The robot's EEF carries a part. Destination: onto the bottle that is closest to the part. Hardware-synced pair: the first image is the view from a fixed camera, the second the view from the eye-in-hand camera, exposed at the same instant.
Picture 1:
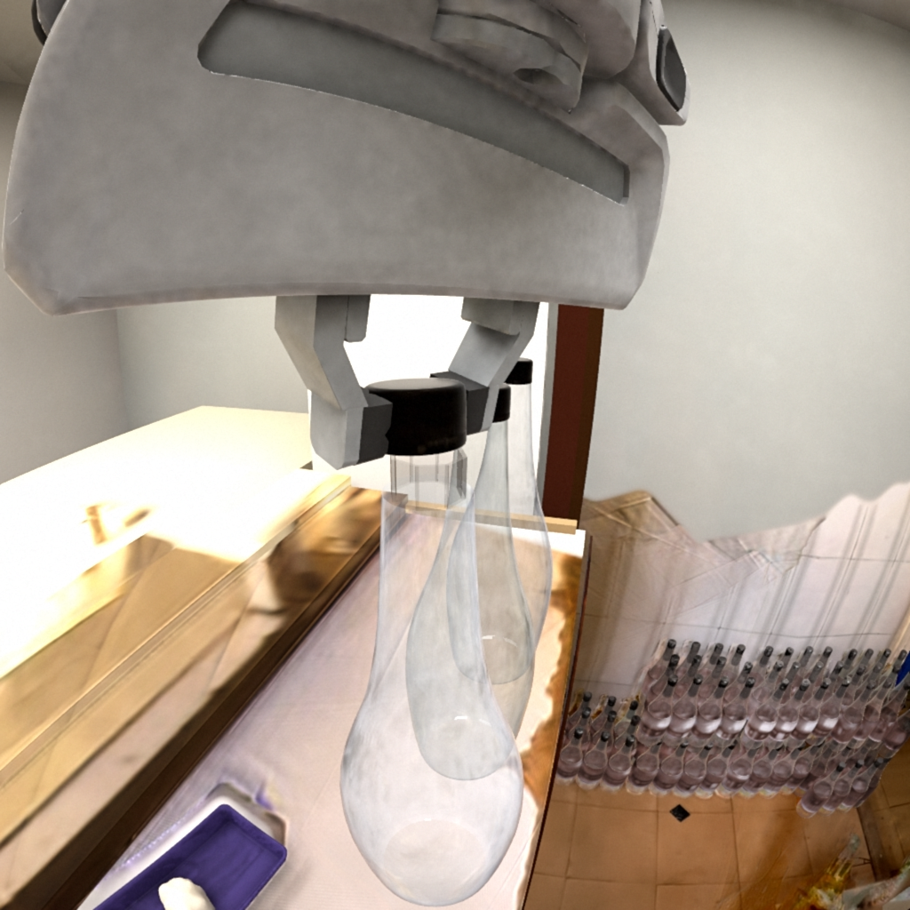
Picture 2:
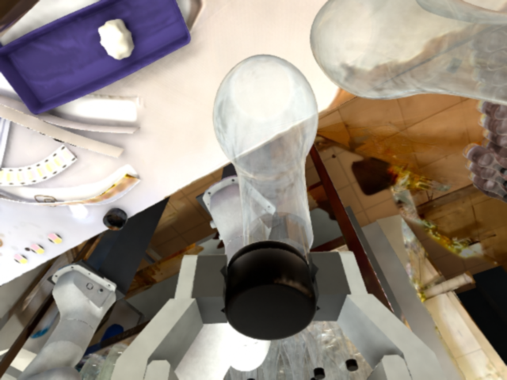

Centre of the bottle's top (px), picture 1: (427, 453)
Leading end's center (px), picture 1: (415, 442)
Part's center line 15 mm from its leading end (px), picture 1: (414, 392)
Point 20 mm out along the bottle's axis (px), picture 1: (428, 389)
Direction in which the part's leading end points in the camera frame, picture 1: [0.01, 0.96, 0.28]
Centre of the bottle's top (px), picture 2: (280, 262)
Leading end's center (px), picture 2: (267, 272)
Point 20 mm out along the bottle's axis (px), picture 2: (285, 308)
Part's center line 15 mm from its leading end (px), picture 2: (270, 305)
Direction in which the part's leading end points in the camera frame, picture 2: [-0.01, -0.47, 0.88]
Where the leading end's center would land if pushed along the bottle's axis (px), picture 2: (267, 263)
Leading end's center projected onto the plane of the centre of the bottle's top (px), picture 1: (416, 457)

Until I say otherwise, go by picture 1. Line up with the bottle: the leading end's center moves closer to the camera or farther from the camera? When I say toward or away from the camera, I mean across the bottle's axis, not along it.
Farther

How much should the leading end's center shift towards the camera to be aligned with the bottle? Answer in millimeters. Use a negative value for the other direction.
-3.5

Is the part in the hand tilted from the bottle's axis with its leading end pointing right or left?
Right

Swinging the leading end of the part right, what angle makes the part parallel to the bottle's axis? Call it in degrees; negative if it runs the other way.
-2.0

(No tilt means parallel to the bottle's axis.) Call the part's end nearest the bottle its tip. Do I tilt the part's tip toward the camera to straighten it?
No.

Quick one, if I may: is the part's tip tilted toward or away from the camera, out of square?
Toward
